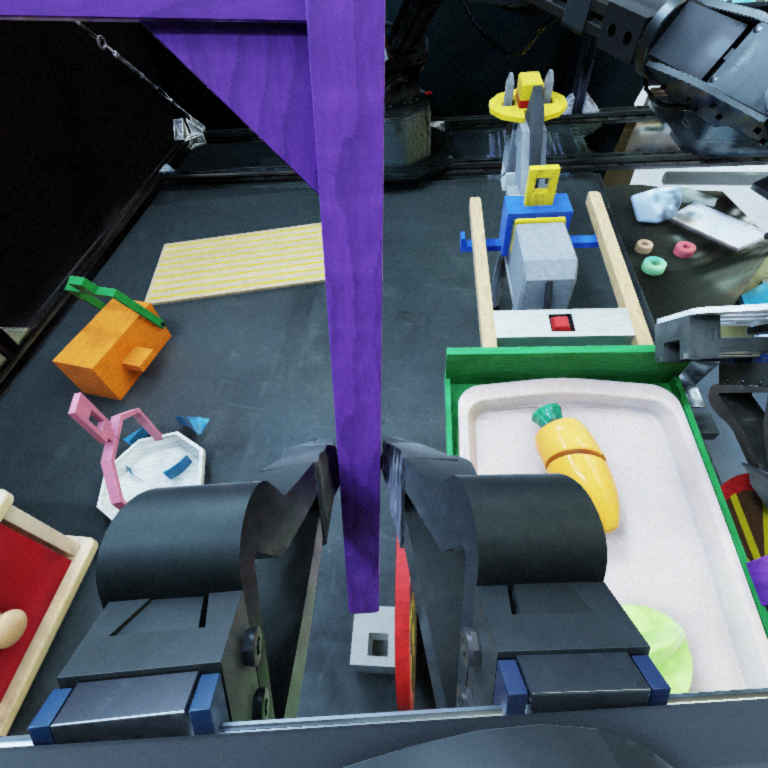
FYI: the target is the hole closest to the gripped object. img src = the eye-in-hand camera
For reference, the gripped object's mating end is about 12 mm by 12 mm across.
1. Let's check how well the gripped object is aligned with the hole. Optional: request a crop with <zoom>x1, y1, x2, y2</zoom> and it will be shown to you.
<zoom>290, 540, 480, 730</zoom>
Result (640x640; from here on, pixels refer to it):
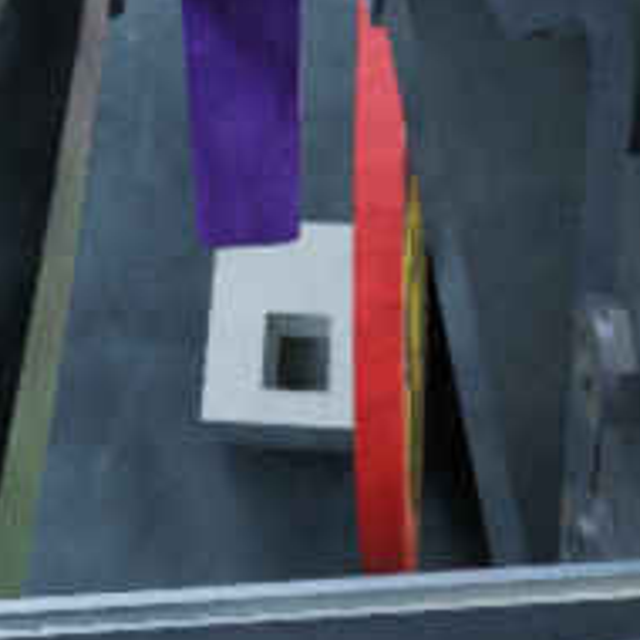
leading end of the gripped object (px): (248, 210)
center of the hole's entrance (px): (296, 351)
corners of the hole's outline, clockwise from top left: (265, 311), (332, 315), (328, 392), (260, 388)
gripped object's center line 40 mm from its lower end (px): (242, 19)
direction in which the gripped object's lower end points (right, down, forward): [-0.01, 0.80, 0.60]

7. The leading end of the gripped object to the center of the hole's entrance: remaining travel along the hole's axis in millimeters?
Can't tell exactly from nearly end-on: roughly 121 to 156 mm. A look from the side would help.
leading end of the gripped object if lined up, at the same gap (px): (195, 163)
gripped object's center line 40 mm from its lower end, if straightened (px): (201, 113)
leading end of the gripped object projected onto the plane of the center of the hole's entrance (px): (331, 383)

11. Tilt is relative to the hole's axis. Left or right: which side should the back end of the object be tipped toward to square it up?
Left

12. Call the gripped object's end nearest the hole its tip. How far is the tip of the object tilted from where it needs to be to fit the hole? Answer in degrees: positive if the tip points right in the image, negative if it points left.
-5.3°

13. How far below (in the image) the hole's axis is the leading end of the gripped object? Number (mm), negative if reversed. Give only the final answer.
+6

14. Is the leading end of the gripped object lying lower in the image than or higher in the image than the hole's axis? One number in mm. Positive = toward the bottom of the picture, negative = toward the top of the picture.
+6

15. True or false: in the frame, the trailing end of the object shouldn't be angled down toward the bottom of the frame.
False

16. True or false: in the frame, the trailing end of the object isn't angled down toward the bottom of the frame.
True

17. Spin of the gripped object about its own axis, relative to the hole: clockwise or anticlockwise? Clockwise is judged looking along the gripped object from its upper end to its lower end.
anticlockwise

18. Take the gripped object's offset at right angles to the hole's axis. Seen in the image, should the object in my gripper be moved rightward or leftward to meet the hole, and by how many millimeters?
Leftward, 7 mm
